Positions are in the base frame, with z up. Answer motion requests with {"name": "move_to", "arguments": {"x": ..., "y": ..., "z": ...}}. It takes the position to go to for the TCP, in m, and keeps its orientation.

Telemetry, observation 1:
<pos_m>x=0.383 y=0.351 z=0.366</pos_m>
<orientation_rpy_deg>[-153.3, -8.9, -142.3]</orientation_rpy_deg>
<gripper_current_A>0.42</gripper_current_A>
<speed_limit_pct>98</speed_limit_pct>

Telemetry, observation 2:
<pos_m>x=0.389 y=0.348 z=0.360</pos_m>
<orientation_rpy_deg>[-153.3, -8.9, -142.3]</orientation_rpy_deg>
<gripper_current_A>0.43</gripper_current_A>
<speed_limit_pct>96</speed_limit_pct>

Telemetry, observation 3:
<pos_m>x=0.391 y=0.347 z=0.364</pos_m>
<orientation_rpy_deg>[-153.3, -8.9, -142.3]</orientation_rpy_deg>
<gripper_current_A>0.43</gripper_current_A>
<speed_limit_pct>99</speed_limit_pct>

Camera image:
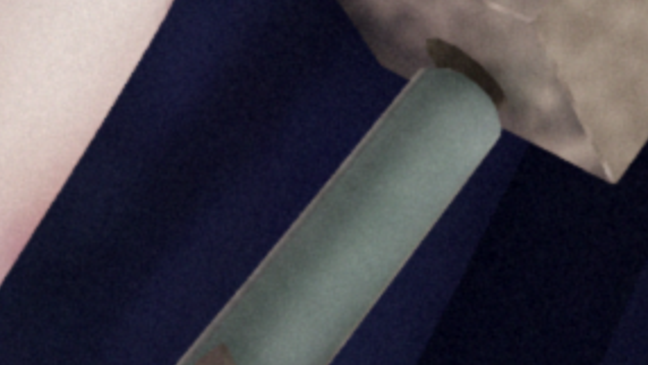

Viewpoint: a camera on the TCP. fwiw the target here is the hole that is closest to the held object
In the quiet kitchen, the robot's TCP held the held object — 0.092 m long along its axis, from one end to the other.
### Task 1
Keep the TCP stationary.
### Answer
{"name": "move_to", "arguments": {"x": 0.391, "y": 0.347, "z": 0.364}}
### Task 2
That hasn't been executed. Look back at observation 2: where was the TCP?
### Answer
x=0.389 y=0.348 z=0.360
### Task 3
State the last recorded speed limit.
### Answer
99%
